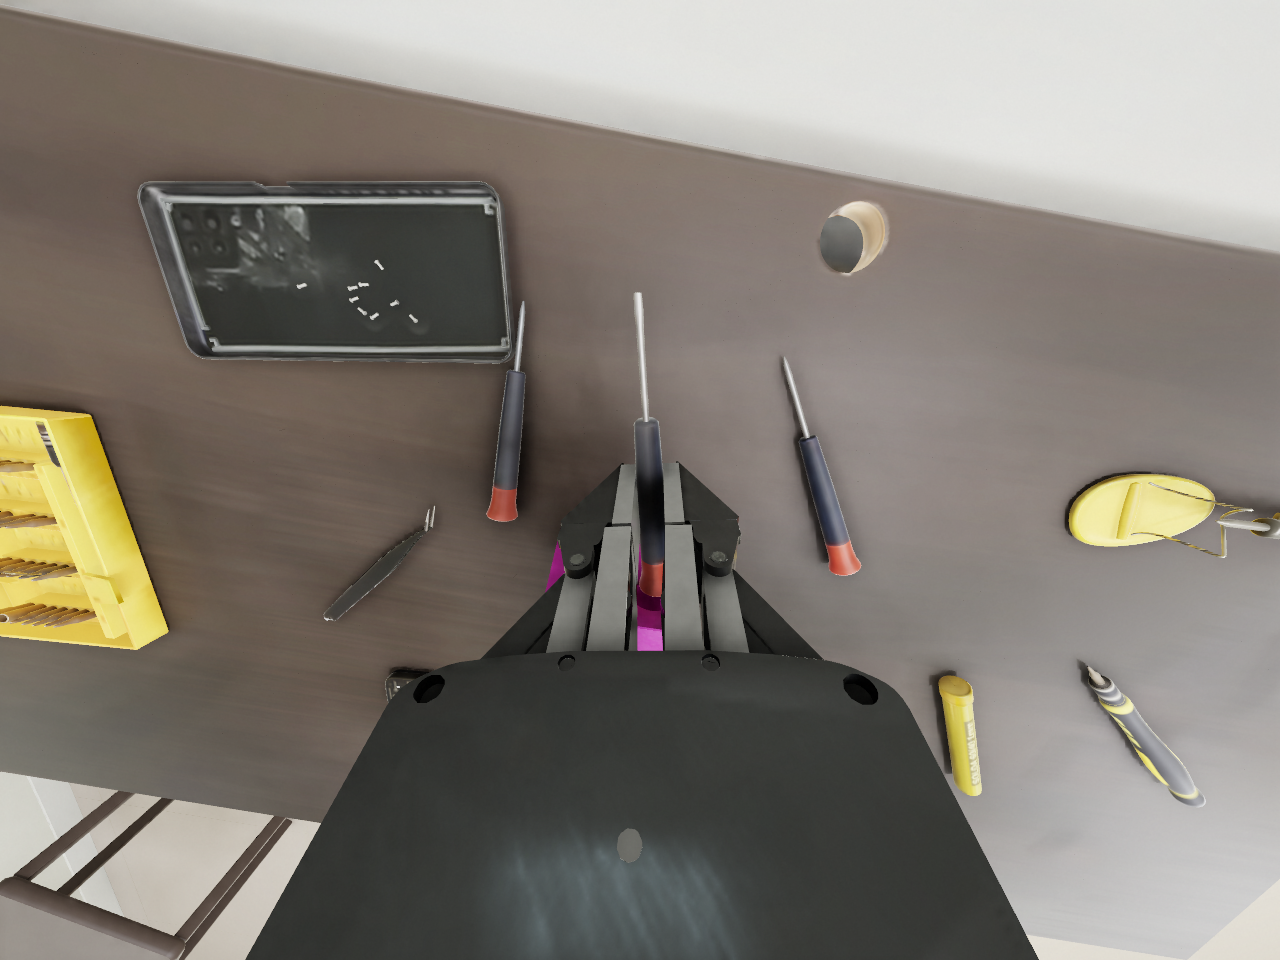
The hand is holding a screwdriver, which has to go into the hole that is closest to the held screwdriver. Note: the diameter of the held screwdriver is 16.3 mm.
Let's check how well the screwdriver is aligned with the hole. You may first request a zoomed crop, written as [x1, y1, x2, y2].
[570, 460, 750, 640]
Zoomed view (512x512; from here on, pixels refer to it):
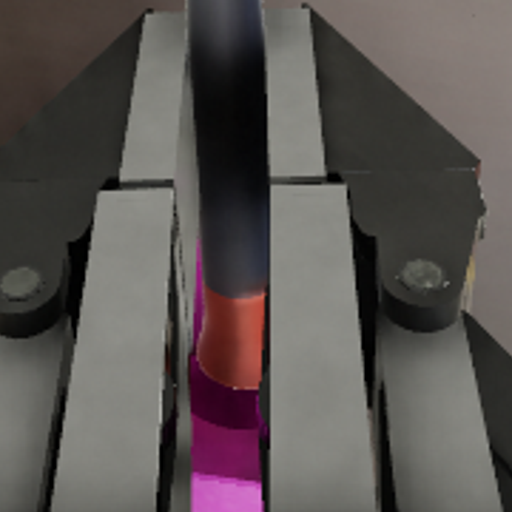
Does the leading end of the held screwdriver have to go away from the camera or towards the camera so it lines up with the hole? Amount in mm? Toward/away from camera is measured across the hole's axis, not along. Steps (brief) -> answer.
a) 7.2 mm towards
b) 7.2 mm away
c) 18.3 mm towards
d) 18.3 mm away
Leading end at (247, 353), hole at (224, 390)
Gap along the axis ≈ 3.2 mm
Pushed straight in, it lands at (242, 370)
Its miss has a component of 25.6 px away from the camera
Scale that way ≈ 3.56 px/mm
Offset = 25.6 / 3.56 = 7.2 mm
Answer: a
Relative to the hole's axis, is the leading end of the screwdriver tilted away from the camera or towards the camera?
away
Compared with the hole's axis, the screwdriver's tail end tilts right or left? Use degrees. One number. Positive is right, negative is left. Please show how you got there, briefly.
Leading end at (247, 353)
50 mm back along its center line: (230, 91)
If it were straight, that would be at (337, 70)
The difference has a component of 93.0 px left
At about 7.01 px/mm, that's 93.0 / 7.01 = 13.3 mm
Its tail end leans asin(13.3 / 50) = 15° that way, so its leading end points right
Answer: -15
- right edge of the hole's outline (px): (279, 410)
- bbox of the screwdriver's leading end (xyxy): [196, 317, 298, 392]
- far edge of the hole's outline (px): (234, 360)
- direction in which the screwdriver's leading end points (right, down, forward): [0.07, 0.86, 0.50]
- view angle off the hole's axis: 56 degrees
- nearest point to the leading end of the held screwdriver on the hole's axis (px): (230, 373)
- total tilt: 22 degrees
